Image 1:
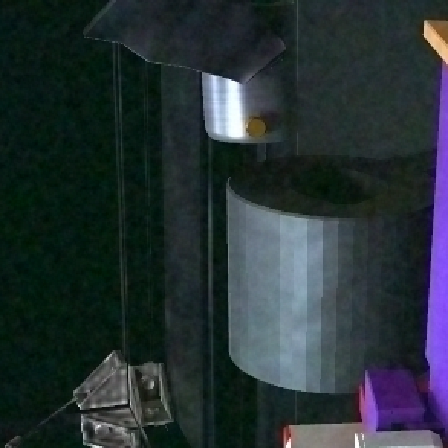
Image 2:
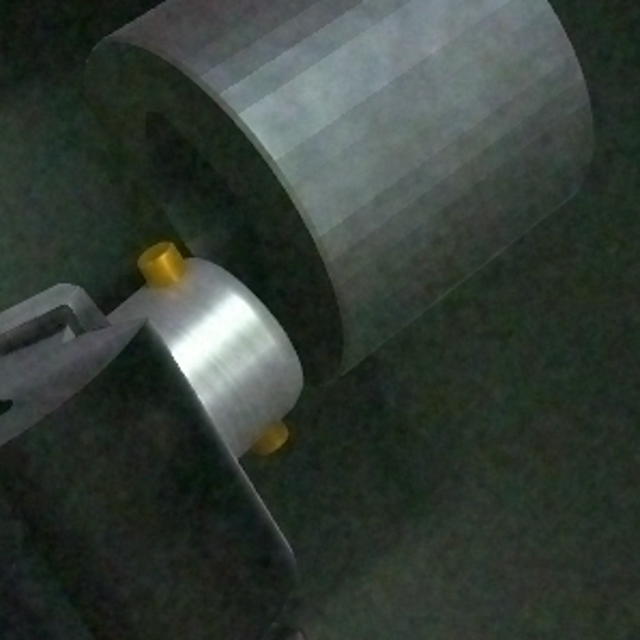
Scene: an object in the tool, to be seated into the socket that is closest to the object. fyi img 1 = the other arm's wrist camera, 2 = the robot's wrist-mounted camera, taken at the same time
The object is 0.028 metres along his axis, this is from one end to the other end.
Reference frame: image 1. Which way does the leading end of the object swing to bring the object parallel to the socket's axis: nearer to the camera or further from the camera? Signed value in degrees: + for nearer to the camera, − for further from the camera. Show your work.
If it were straight, the object would be seen about 75° from end-on
It's seen about 79° from end-on
Its back end leans 79 - 75 = 4° further from the camera, so its leading end points nearer to the camera
So: -4
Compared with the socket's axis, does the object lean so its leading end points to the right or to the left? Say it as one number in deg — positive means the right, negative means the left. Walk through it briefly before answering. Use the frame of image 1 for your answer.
Leading end at (252, 135)
10 mm back along its center line: (250, 88)
If it were straight, that would be at (252, 89)
The difference has a component of 2.2 px to the left
At about 4.87 px/mm, that's 2.2 / 4.87 = 0.5 mm
Its back end leans asin(0.5 / 10) = 3° that way, so its leading end points to the right
So: +3
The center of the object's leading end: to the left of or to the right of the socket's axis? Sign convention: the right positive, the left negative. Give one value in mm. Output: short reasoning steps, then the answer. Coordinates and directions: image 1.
Leading end at (252, 135), socket at (337, 184)
Gap along the axis ≈ 9.1 mm
Pushed straight in, it lands at (252, 176)
Its miss has a component of 84.9 px to the left
Scale that way ≈ 4.71 px/mm
Offset = 84.9 / 4.71 = 18.0 mm
So: -18.0
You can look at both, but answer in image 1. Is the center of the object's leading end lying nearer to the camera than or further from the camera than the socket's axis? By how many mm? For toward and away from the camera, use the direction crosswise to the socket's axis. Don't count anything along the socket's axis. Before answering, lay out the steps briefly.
Image 1: leading end at (252, 135), socket at (337, 184)
Image 2: leading end at (242, 325), socket at (207, 218)
Let g be the gap along the axis, d the offset away from image 1's camera, and s the offset to the right in image 1
s ≈ -18.0 mm
In image 1 it looks 9.5 mm out along the axis: 0.96 g + 0.29 d + 0.01 s = 9.5
In image 2 it looks 11.2 mm across the axis (down is positive): 0.89 d - 0.45 s = 11.2
Solving: g = 9.0 mm, d = 3.5 mm
So: Further, 3.5 mm
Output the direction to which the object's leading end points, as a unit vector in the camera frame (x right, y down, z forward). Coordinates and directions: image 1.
[-0.03, 0.93, 0.36]
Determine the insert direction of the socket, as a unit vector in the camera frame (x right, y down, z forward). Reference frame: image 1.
[-0.08, 0.91, 0.41]
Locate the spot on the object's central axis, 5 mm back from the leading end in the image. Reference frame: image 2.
(207, 356)
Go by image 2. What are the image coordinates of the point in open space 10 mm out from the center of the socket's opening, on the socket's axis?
(137, 266)
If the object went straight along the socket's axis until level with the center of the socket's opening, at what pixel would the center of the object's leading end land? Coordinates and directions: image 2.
(308, 277)
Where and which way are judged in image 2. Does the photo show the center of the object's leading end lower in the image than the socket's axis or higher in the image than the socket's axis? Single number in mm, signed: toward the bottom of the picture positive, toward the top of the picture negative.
+11.7
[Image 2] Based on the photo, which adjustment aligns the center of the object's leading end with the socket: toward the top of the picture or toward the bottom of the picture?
Up
